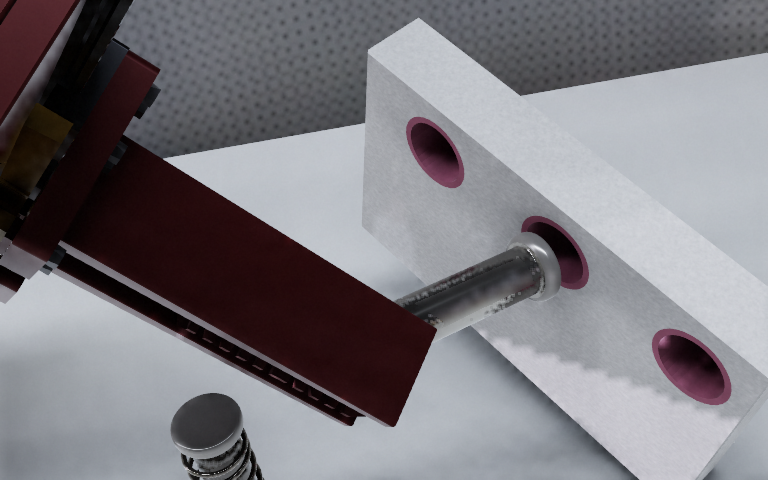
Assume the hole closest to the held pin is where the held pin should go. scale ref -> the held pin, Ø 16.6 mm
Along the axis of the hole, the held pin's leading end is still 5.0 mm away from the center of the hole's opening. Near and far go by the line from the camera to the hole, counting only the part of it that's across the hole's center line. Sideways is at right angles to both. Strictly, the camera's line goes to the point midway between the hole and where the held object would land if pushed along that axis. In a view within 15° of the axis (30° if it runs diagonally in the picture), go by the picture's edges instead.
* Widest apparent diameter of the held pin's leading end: 72 px
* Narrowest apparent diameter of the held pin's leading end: 40 px
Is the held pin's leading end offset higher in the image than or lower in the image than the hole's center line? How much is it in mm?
0 mm
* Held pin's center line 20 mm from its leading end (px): (470, 295)
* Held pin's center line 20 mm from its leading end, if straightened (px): (478, 313)
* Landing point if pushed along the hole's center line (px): (553, 252)
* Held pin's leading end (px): (538, 264)
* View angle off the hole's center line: 59.0 degrees
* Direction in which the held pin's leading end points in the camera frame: [0.83, -0.34, 0.45]
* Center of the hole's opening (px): (554, 253)
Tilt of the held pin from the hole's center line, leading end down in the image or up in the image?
Down
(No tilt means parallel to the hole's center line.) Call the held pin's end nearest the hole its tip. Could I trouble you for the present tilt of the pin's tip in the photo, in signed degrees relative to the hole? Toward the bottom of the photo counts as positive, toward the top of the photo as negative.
+12.3°
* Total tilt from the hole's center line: 13.2 degrees
